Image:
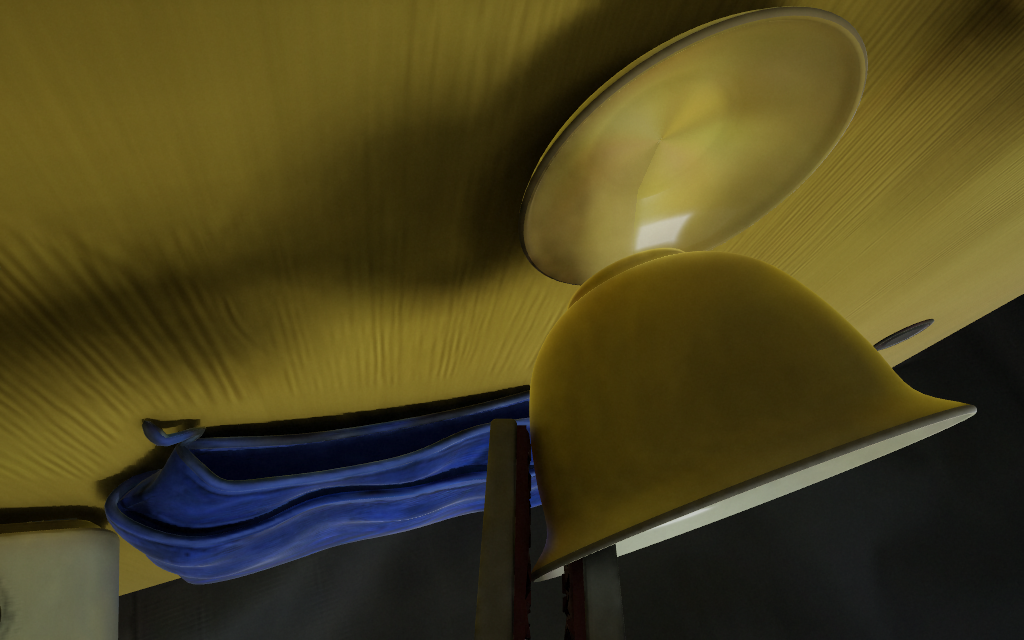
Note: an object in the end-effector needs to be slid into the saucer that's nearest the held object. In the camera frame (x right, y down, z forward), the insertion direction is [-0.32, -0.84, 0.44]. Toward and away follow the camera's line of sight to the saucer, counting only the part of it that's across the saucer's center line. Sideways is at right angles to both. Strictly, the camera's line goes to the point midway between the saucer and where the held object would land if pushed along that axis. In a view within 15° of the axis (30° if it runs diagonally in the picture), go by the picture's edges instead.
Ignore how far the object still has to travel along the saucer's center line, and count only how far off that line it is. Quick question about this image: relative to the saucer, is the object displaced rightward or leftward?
It's displaced leftward.
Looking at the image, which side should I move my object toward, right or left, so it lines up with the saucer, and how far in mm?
Right, 25.8 mm
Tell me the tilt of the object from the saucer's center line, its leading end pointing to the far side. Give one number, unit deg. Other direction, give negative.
1
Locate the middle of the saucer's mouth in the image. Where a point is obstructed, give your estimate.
[687, 183]
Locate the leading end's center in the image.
[628, 289]
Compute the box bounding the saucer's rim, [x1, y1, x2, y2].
[528, 21, 859, 282]
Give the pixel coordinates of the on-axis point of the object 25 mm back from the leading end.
[672, 376]
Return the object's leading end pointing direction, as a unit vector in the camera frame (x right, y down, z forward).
[-0.31, -0.84, 0.45]
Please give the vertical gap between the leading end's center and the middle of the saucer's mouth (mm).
23.6
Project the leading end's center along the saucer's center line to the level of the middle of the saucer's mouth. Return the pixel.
[592, 218]
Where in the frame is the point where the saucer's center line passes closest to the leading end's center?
[729, 251]
